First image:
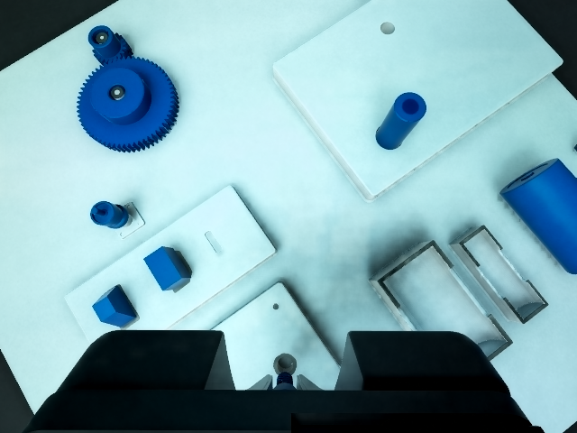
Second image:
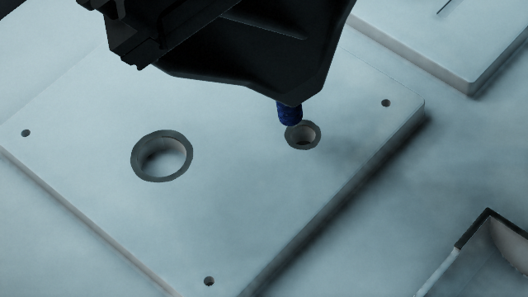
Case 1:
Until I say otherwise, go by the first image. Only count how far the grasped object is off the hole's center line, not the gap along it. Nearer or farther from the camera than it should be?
farther

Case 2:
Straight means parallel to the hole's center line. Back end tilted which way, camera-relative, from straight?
Away from the camera.

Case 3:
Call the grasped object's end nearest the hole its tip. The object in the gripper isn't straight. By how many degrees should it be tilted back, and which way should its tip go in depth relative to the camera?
3°, tip away from the camera
